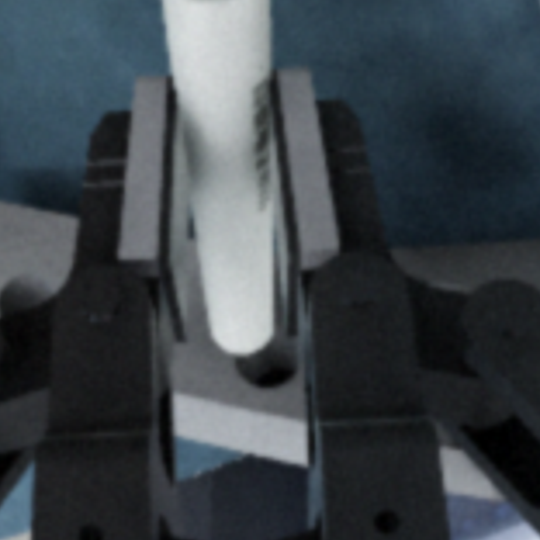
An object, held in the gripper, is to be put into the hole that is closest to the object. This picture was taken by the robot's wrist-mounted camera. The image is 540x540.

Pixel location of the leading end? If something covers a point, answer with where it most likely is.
(242, 326)
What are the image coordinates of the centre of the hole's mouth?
(267, 356)
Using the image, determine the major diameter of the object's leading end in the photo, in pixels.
63
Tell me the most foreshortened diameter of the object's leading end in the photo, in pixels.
56
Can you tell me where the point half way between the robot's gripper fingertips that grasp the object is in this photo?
(226, 142)
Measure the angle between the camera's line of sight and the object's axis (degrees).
26.7
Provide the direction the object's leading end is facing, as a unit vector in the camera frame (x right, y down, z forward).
[0.03, 0.65, 0.76]
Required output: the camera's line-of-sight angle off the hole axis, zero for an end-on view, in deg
22.1
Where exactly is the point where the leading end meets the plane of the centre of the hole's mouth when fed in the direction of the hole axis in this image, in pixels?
(247, 341)
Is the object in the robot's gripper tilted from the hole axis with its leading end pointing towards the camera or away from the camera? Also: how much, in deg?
1.5° towards
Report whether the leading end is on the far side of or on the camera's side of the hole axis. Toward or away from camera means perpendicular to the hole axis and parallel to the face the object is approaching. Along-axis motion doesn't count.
Far side
